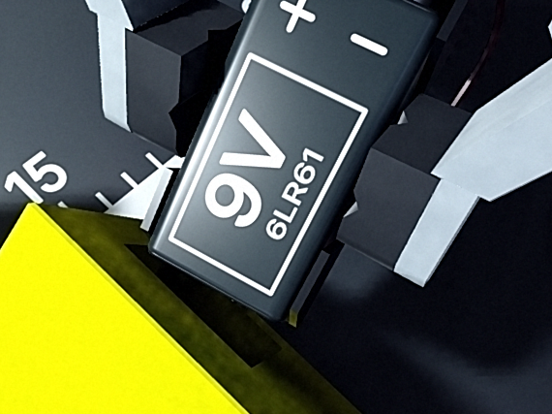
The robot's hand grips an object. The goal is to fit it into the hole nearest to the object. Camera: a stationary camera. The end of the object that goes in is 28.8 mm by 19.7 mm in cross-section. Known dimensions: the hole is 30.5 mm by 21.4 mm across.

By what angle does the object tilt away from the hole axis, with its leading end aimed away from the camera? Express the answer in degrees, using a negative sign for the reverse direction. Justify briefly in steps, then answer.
If it were straight, the object would be seen about 75° from end-on
It's seen about 78° from end-on
Its tail end leans 78 - 75 = 3° further from the camera, so its leading end points nearer to the camera
So: -3

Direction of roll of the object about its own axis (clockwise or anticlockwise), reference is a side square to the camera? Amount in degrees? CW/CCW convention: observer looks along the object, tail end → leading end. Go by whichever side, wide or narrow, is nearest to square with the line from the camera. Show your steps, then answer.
Across its leading end, its midline runs from [154, 251] to [294, 329]
Square to the camera, that would run from [149, 252] to [295, 325]
So it's rolled about 12° clockwise
So: 12° clockwise

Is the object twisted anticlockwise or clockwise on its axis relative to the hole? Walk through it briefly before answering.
Across its leading end, its midline runs from [154, 251] to [294, 329]
Matched to the hole, that would run from [157, 251] to [293, 330]
So it's rolled about 5° anticlockwise
So: Anticlockwise

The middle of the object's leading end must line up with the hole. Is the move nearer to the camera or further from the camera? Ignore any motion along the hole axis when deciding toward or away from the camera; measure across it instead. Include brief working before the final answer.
Leading end at [223, 289], hole at [209, 300]
Gap along the axis ≈ 4.1 mm
Pushed straight in, it lands at [208, 306]
Its miss has a component of 5.1 px nearer to the camera
Scale that way ≈ 1.63 px/mm
Offset = 5.1 / 1.63 = 3.1 mm
So: Further

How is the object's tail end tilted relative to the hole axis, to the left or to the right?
Left

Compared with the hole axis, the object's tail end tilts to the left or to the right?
Left
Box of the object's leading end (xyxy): [146, 250, 302, 331]
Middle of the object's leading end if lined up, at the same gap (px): [223, 283]
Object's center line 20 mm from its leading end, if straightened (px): [298, 197]
